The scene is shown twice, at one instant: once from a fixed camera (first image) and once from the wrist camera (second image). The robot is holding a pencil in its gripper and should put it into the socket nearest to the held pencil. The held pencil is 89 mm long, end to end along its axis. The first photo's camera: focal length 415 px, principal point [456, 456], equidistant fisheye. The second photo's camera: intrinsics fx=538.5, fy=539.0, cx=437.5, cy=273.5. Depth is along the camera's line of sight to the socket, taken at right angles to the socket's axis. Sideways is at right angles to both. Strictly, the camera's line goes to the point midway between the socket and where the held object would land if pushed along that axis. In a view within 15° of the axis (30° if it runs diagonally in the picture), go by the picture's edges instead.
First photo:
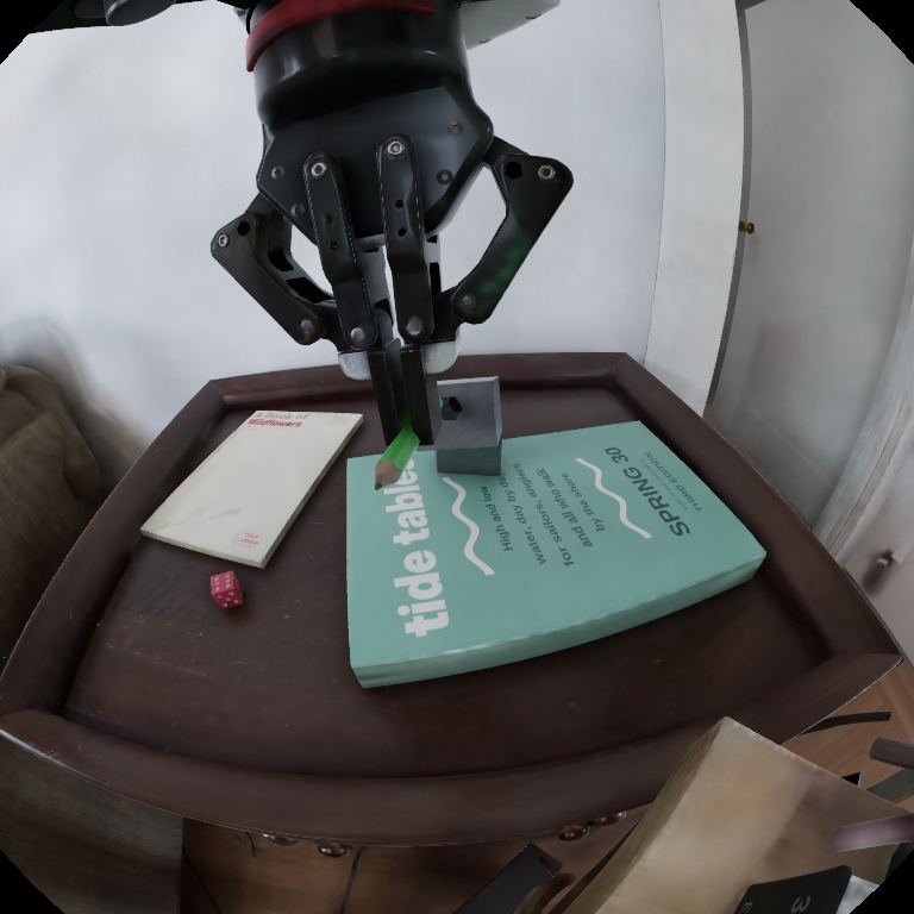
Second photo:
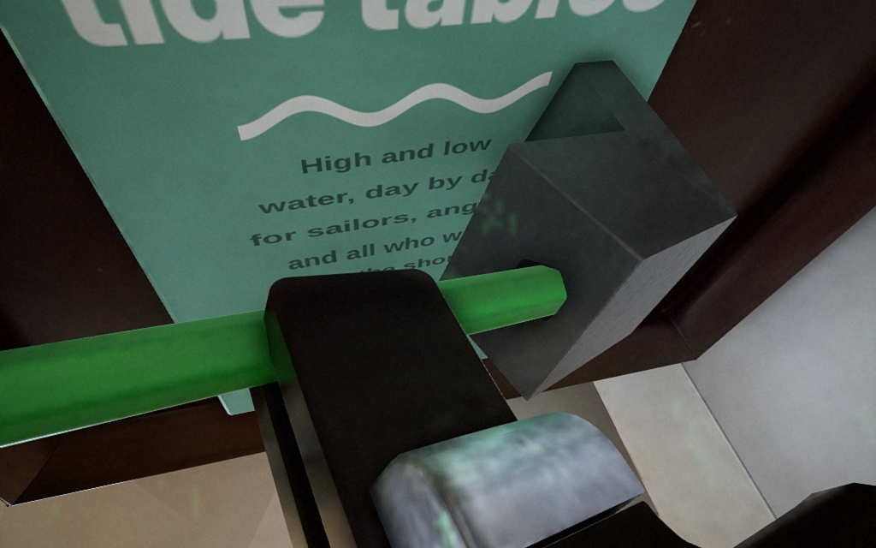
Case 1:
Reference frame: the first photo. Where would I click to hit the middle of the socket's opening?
[449, 408]
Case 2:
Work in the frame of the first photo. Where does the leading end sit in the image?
[434, 402]
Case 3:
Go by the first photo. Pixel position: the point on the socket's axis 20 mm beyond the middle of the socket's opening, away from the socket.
[441, 414]
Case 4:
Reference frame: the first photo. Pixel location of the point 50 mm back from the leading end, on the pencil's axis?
[408, 440]
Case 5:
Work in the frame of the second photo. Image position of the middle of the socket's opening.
[534, 289]
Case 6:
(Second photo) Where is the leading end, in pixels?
[548, 289]
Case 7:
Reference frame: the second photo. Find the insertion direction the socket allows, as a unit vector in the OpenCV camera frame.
[0.71, -0.23, 0.67]
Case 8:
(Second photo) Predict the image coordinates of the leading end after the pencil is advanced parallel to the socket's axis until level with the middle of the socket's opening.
[565, 281]
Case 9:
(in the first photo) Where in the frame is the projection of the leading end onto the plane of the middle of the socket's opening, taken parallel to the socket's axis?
[436, 401]
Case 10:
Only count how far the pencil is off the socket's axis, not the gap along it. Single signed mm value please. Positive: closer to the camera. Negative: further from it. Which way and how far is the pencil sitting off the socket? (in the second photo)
7.2
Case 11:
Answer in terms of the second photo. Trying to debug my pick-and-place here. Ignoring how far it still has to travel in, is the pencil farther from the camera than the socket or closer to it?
Closer
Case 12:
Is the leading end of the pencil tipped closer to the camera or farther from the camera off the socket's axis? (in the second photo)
Closer
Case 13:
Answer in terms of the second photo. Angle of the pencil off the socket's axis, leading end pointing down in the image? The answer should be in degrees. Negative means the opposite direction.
9
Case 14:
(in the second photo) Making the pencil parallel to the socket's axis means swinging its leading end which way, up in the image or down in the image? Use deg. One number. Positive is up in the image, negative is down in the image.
9
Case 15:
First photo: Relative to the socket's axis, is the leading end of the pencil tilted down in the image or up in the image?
Up
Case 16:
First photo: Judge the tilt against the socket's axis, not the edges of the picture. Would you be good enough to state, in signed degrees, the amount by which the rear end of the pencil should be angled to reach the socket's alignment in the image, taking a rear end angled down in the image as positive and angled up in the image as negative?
-10°
